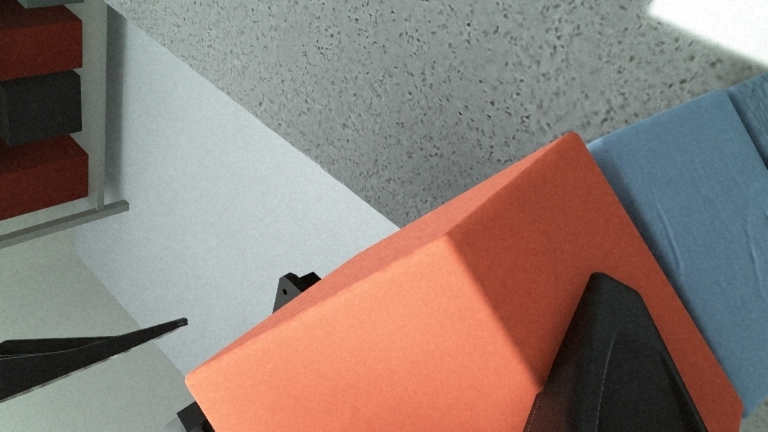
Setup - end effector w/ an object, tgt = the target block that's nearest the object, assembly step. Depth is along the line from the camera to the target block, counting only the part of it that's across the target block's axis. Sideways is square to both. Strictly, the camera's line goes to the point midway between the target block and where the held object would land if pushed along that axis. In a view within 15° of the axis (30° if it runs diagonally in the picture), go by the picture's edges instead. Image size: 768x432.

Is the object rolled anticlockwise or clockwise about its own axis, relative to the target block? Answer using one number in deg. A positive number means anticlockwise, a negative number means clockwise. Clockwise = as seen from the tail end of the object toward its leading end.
0

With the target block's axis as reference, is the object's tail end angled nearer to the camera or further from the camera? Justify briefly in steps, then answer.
Leading end at [531, 322]
30 mm back along its center line: [469, 404]
If it were straight, that would be at [426, 390]
The difference has a component of 23.6 px nearer to the camera
At about 3.94 px/mm, that's 23.6 / 3.94 = 6.0 mm
Its tail end leans asin(6.0 / 30) = 12° that way, so its leading end points further from the camera
So: Nearer

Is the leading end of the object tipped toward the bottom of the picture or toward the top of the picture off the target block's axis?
Up

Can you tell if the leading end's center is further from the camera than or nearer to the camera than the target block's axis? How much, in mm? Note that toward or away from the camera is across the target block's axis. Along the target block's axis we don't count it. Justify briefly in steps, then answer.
Leading end at [531, 322], target block at [560, 314]
Gap along the axis ≈ 14.3 mm
Pushed straight on, it lands at [571, 296]
Its miss has a component of 20.3 px nearer to the camera
Scale that way ≈ 3.79 px/mm
Offset = 20.3 / 3.79 = 5.4 mm
So: Nearer, 5.4 mm
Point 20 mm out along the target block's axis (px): [502, 353]
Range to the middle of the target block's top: 16.4 cm
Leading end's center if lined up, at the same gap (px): [519, 341]
